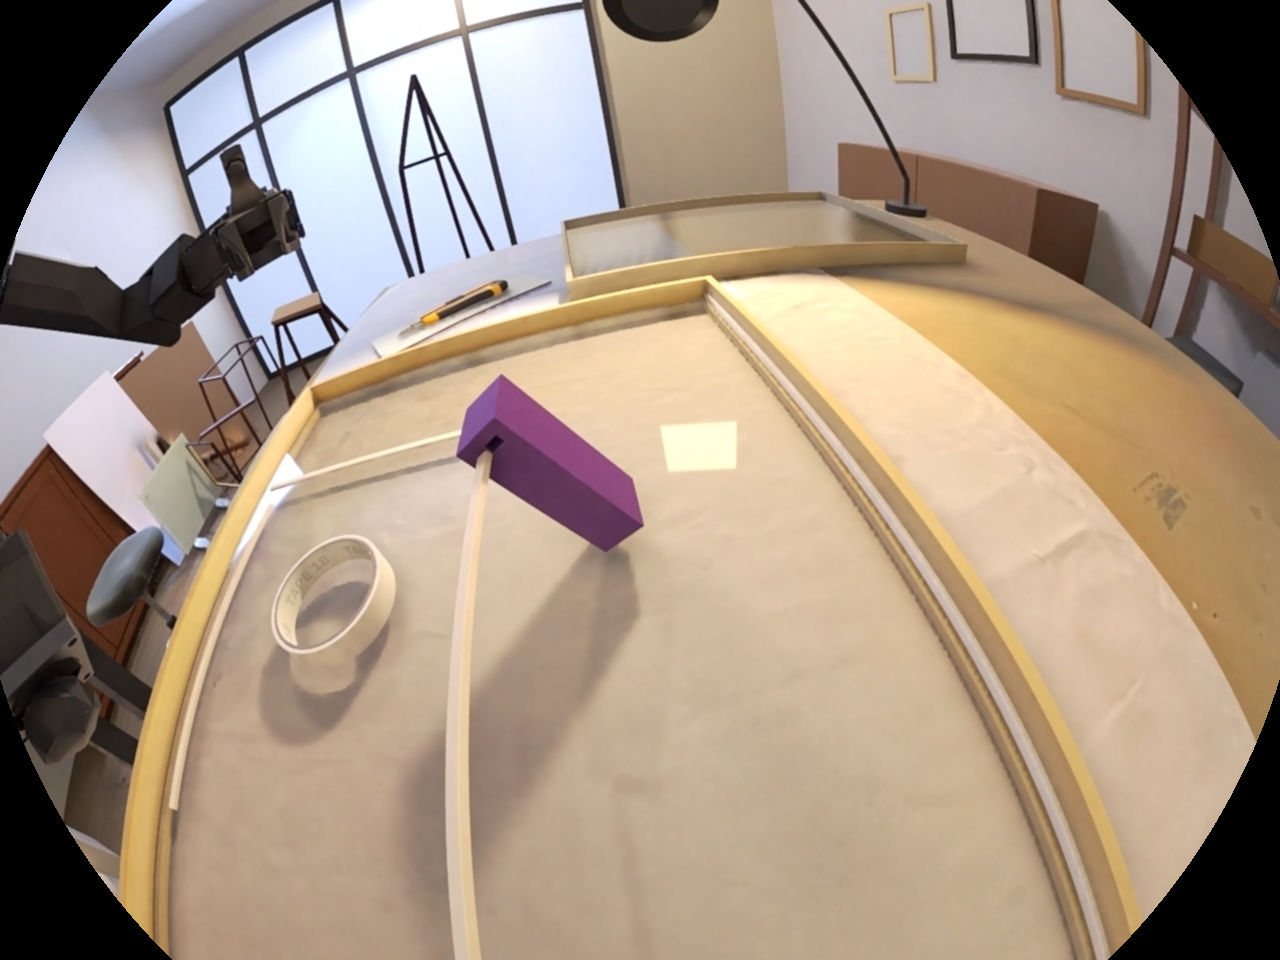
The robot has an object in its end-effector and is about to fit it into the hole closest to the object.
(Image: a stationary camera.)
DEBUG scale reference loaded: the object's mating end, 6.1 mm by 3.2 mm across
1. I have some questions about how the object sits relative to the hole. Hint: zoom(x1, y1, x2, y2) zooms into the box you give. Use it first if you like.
zoom(440, 390, 540, 490)
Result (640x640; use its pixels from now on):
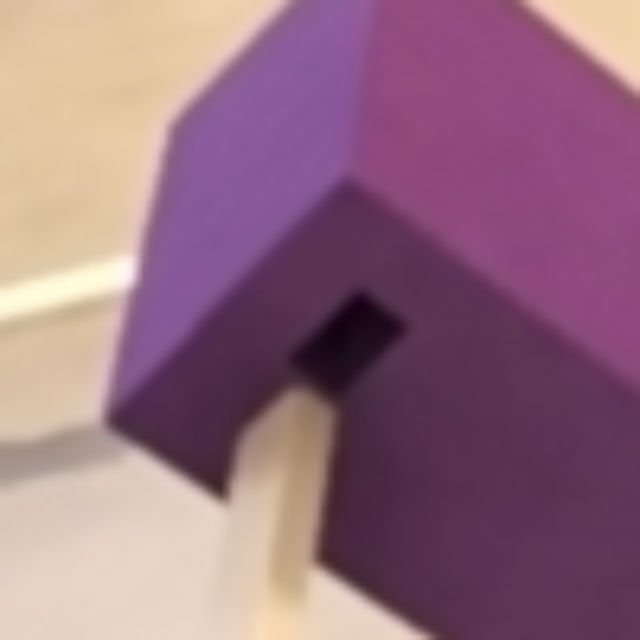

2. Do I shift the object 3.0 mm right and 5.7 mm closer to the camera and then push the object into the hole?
Yes. It's already straight, so go ahead.

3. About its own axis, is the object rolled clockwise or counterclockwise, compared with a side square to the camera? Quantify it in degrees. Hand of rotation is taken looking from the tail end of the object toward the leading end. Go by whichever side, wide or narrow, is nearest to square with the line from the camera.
clockwise, 32 deg
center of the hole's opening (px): [348, 343]
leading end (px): [287, 425]
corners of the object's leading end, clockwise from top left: [238, 438], [298, 382], [337, 411], [277, 466]
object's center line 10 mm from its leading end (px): [271, 530]
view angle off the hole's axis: 37 deg
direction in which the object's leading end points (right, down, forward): [-0.16, -0.66, 0.74]
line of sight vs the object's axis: 39 deg
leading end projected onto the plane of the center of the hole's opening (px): [289, 411]
